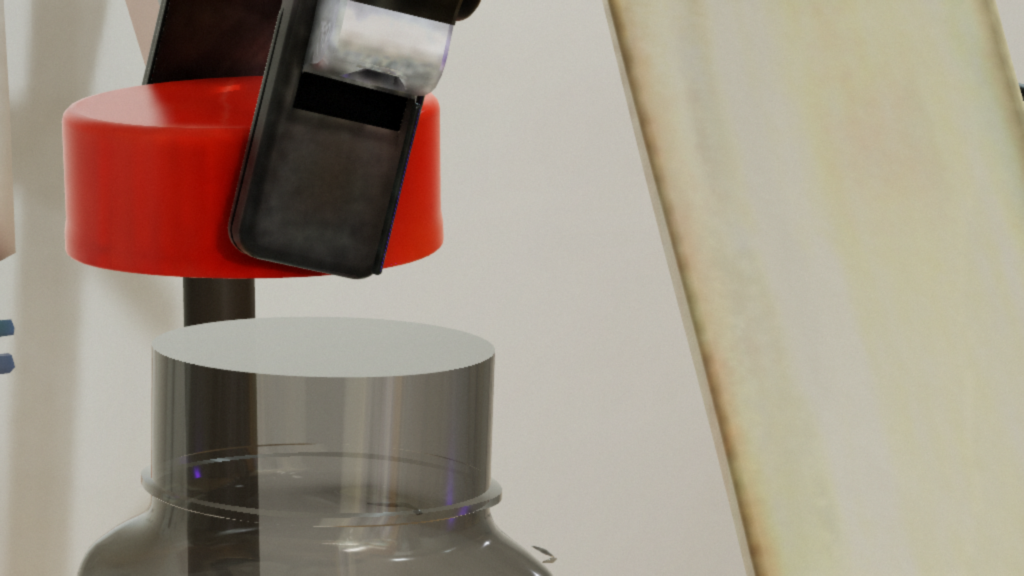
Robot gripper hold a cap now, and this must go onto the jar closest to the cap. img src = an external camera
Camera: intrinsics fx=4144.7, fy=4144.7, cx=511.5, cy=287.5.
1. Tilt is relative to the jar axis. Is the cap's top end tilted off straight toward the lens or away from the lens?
Toward the lens, 1.8 degrees.

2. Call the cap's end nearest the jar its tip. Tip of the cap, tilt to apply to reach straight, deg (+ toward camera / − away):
1.8°

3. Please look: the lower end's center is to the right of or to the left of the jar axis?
Left

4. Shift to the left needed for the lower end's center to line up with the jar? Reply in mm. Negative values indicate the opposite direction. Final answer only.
-10.1

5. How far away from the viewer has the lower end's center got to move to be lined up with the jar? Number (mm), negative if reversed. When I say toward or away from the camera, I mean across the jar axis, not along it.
-5.8

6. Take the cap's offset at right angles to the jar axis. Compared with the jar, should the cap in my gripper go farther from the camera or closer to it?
It should go closer to the camera.
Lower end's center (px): (256, 249)
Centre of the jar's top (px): (323, 344)
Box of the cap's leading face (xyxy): [66, 216, 443, 284]
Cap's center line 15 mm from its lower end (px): (251, 148)
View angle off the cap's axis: 79.8°
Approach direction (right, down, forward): [-0.02, 0.99, 0.15]
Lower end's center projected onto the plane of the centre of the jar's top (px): (255, 337)
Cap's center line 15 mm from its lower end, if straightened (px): (257, 148)
